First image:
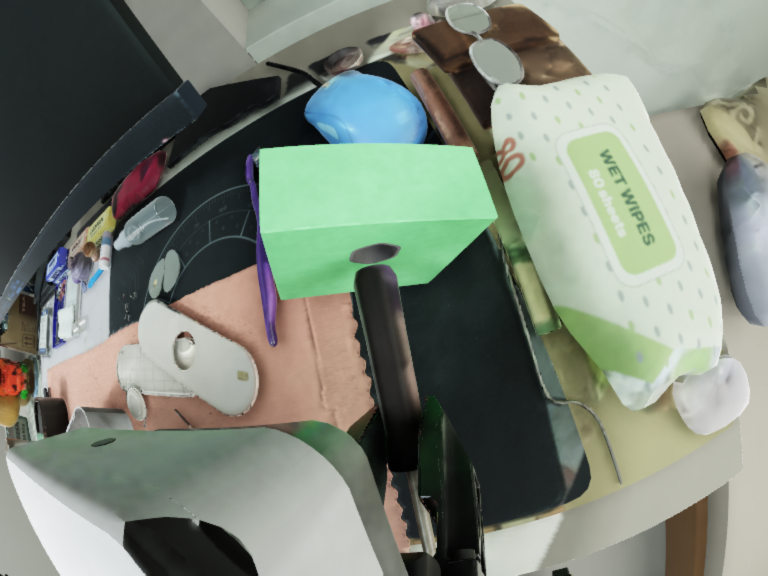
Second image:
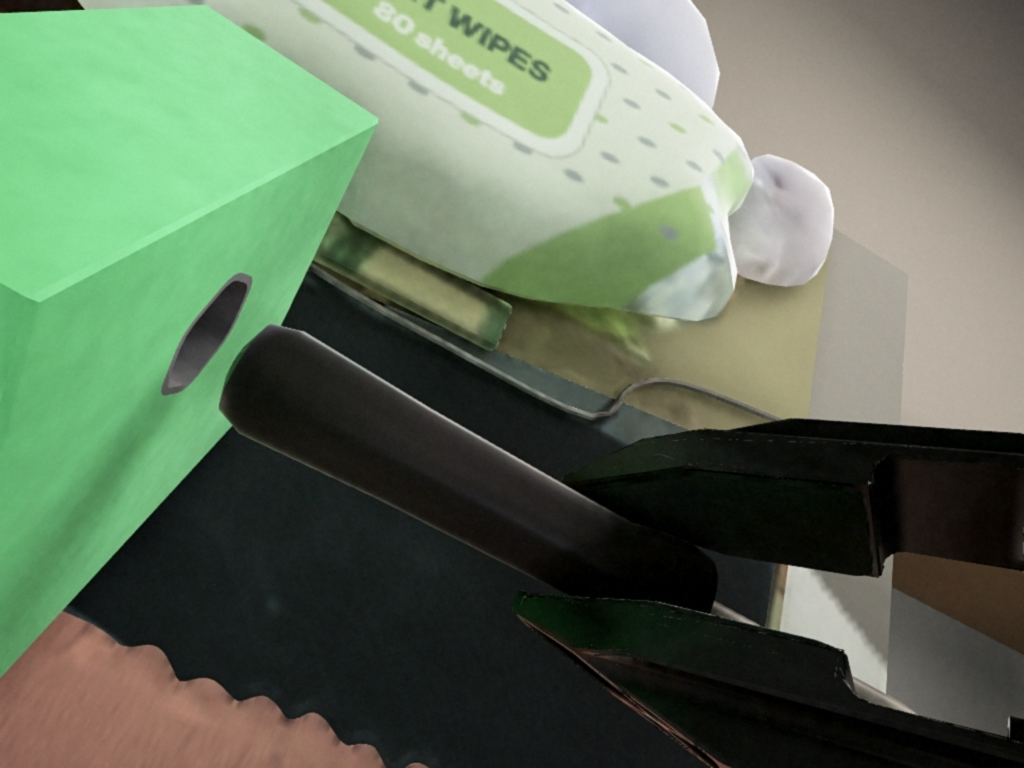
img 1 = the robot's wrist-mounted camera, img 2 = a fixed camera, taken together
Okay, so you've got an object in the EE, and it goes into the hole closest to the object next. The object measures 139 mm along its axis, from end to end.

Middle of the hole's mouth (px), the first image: x=374, y=254
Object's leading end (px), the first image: x=372, y=268
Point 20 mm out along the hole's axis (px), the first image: x=382, y=297
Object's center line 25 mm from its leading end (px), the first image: x=383, y=323
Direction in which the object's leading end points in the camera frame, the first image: [-0.19, -0.94, 0.29]
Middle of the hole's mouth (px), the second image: x=209, y=334
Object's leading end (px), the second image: x=238, y=362
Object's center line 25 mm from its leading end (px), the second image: x=378, y=438
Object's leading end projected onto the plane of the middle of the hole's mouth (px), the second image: x=201, y=341
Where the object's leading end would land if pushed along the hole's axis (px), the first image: x=369, y=254

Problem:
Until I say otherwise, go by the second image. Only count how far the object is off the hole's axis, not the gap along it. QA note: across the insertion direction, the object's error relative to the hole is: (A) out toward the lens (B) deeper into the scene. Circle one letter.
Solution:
A

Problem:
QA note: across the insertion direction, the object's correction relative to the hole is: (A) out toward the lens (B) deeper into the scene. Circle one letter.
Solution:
B

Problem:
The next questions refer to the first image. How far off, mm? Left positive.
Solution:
2.2 mm

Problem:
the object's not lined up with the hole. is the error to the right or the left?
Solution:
to the left
